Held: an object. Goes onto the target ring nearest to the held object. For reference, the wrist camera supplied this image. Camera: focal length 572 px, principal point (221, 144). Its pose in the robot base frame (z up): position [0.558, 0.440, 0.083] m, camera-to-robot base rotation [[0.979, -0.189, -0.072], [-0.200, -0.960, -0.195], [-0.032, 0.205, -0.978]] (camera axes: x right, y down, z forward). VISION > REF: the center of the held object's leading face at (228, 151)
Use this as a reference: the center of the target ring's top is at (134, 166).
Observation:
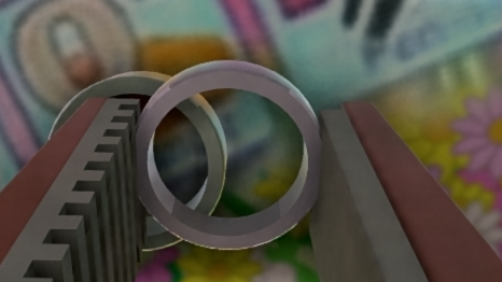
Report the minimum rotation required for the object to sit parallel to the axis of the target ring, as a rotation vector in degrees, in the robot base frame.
[-9, 2, 0]
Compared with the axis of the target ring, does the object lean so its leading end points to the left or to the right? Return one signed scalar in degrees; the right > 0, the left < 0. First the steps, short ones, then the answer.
Leading end at (228, 151)
10 mm back along its center line: (226, 183)
If it were straight, that would be at (226, 170)
The difference has a component of 0.5 px to the right
At about 8.9 px/mm, that's 0.5 / 8.9 = 0.1 mm
Its tail end leans asin(0.1 / 10) = 1° that way, so its leading end points to the left
=> -1
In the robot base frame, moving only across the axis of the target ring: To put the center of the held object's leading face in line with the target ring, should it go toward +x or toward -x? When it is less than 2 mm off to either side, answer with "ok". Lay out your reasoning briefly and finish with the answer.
Move to the right ≈ -12.6 mm, along [0.98, -0.20, 0.00]
Move toward the bottom of the picture ≈ 2.7 mm, along [-0.20, -0.98, 0.00]
x: -12.6 × 0.98 + 2.7 × -0.2 = -12.9 mm
=> -x
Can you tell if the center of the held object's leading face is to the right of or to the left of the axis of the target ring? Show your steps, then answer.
Leading end at (228, 151), target ring at (134, 166)
Gap along the axis ≈ 2.1 mm
Pushed straight on, it lands at (228, 147)
Its miss has a component of 94.2 px to the right
Scale that way ≈ 7.47 px/mm
Offset = 94.2 / 7.47 = 12.6 mm
=> Right
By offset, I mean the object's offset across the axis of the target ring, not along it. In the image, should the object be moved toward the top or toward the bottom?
Bottom
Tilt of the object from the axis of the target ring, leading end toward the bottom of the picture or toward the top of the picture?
Up
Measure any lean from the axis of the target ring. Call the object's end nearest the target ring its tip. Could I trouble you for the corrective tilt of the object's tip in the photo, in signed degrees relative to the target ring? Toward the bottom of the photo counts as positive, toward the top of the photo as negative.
+9°
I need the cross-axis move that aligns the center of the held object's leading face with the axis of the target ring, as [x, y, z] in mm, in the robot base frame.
[-12.9, -0.2, 0.0]
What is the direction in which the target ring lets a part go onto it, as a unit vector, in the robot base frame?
[0.00, 0.00, -1.00]
